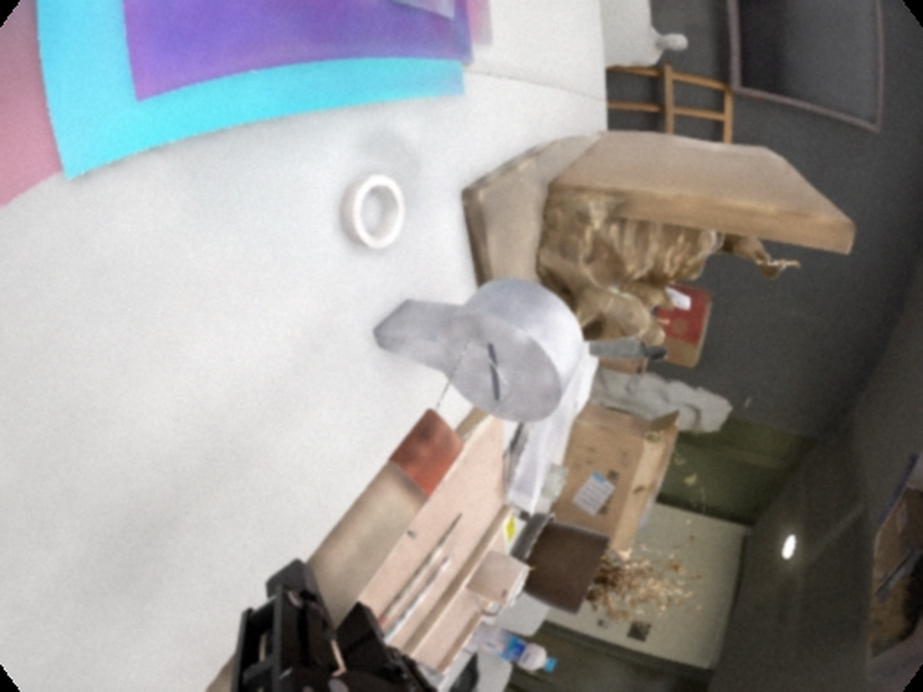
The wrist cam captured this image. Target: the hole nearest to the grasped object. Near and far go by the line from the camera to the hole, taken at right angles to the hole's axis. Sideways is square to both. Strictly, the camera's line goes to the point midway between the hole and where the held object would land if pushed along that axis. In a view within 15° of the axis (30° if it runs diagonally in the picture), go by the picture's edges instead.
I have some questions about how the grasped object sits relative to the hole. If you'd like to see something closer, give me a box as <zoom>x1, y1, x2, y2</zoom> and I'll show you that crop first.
<zoom>250, 252, 690, 692</zoom>
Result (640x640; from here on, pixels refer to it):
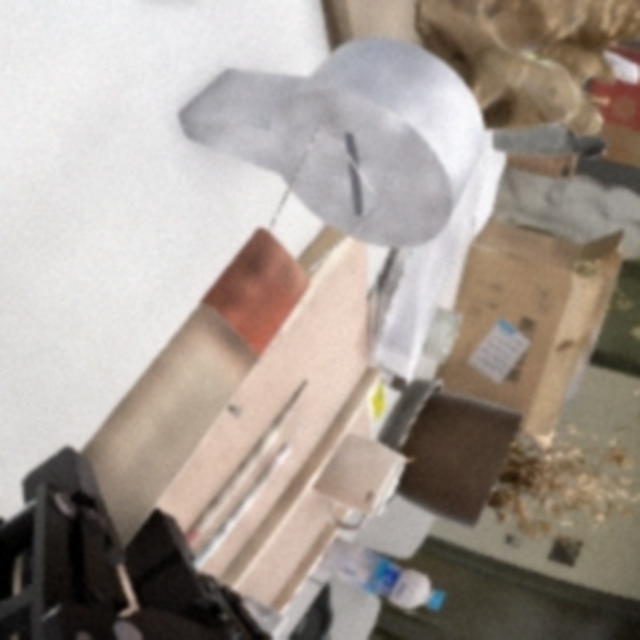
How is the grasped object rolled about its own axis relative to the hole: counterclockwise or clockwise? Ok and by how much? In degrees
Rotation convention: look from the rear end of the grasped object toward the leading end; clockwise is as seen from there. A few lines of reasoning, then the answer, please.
Across its leading end, its midline runs from (324, 119) to (380, 201)
Matched to the hole, that would run from (348, 119) to (358, 199)
So it's rolled about 29° counterclockwise
Answer: counterclockwise, 29°
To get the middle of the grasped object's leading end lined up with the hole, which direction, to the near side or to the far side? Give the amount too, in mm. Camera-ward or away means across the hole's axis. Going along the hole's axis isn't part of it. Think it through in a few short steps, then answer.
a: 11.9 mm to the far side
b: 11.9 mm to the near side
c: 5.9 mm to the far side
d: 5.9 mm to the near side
Leading end at (353, 162), hole at (355, 177)
Gap along the axis ≈ 3.8 mm
Pushed straight in, it lands at (358, 155)
Its miss has a component of 19.5 px to the near side
Scale that way ≈ 1.64 px/mm
Offset = 19.5 / 1.64 = 11.9 mm
Answer: a
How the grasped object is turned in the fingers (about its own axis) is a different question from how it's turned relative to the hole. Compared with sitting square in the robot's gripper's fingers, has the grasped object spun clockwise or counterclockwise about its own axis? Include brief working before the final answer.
Across its leading end, its midline runs from (324, 119) to (380, 201)
Square in the fingers, that would run from (329, 118) to (375, 202)
So it's rolled about 7° counterclockwise
Answer: counterclockwise
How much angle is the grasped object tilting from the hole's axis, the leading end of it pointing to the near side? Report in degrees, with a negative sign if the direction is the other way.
1
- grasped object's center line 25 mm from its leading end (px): (321, 207)
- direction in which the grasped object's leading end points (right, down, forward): [0.50, -0.61, 0.62]
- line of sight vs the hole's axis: 52°
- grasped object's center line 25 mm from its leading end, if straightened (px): (320, 207)
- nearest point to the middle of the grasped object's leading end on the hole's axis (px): (350, 183)
